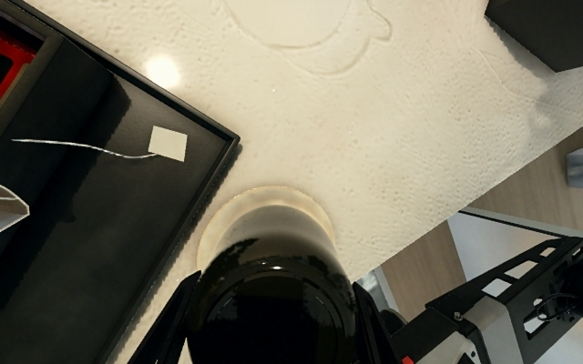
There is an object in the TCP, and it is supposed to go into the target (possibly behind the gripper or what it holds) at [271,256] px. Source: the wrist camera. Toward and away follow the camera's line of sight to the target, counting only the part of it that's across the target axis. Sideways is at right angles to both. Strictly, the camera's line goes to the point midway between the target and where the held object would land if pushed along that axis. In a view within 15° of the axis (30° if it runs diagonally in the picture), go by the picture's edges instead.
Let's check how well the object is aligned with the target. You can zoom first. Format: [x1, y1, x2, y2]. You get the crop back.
[140, 114, 390, 364]
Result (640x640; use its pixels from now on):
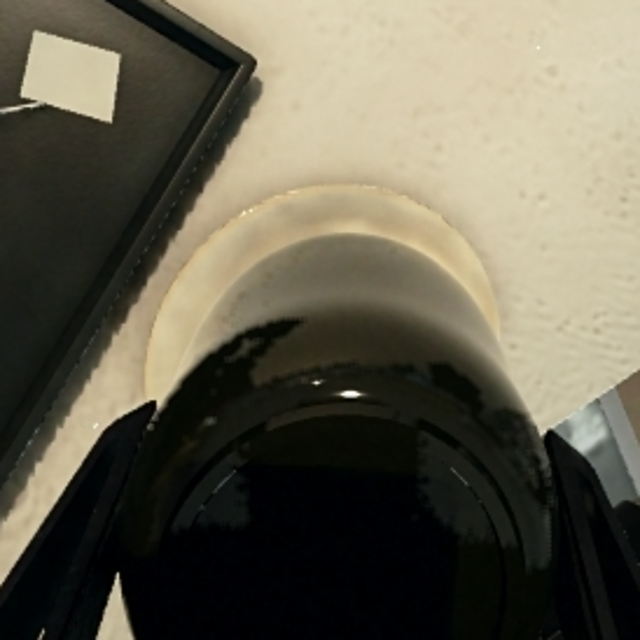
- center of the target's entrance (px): (337, 363)

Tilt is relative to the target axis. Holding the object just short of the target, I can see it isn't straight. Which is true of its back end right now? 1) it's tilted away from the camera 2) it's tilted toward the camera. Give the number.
2

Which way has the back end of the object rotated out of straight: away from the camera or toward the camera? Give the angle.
Toward the camera, 11°
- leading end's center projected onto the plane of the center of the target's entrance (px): (336, 360)
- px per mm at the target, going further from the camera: 2.9

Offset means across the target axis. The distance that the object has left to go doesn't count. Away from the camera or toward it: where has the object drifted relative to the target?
Toward it

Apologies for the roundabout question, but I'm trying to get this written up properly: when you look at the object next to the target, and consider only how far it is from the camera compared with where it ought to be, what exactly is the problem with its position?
It's too close to the camera
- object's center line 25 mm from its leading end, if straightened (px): (368, 419)
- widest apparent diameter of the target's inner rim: 349 px
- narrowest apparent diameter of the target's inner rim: 309 px

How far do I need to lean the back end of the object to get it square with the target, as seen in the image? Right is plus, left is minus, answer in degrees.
10°

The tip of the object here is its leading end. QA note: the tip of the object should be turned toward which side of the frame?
Left
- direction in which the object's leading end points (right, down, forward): [-0.06, -0.03, 1.00]
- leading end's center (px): (346, 378)
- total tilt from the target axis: 15 deg
